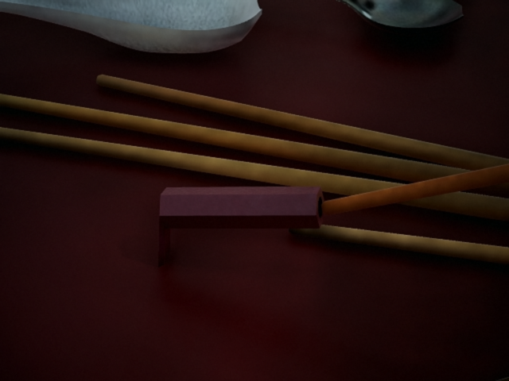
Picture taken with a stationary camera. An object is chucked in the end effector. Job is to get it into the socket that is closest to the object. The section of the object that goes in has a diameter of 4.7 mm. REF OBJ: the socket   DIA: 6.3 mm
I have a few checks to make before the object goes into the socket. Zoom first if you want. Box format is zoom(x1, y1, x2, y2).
zoom(300, 160, 400, 260)
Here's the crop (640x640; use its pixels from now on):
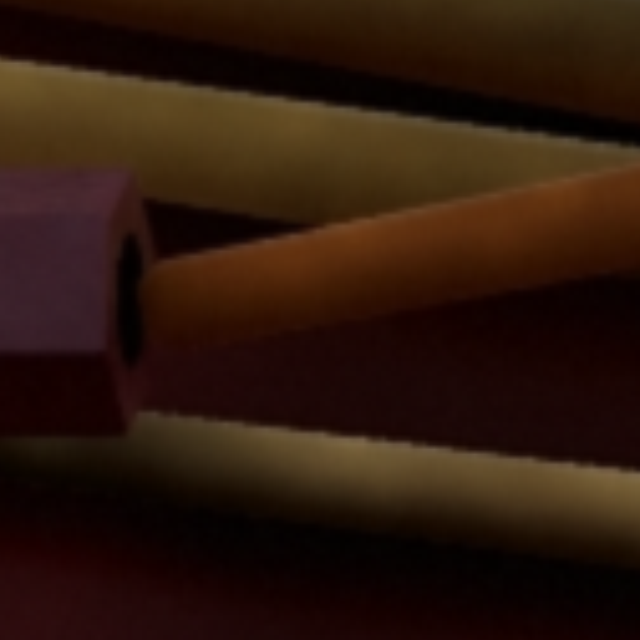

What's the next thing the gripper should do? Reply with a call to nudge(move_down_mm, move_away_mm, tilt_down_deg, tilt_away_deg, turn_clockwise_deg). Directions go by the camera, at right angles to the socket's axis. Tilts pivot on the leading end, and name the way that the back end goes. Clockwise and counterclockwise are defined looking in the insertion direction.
nudge(-0.5, -0.4, 11, 1, 0)

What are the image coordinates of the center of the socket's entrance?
(130, 301)

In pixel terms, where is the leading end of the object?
(146, 310)

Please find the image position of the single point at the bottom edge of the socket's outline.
(131, 371)

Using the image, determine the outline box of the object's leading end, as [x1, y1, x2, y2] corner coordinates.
[133, 265, 159, 355]

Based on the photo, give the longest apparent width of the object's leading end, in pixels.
92 px

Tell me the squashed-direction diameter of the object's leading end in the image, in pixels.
20 px

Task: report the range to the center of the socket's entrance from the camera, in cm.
39.6 cm

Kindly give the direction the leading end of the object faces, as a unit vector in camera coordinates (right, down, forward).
[-0.95, 0.19, 0.26]

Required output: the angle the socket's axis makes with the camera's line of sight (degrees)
78°

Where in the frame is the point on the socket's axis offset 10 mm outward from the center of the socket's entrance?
(344, 300)

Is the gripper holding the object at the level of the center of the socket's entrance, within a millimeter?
yes

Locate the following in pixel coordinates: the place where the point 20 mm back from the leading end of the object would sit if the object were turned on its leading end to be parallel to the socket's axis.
(576, 309)

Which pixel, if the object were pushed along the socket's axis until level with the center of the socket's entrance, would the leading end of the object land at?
(132, 310)

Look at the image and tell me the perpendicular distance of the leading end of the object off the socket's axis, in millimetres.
0.6 mm
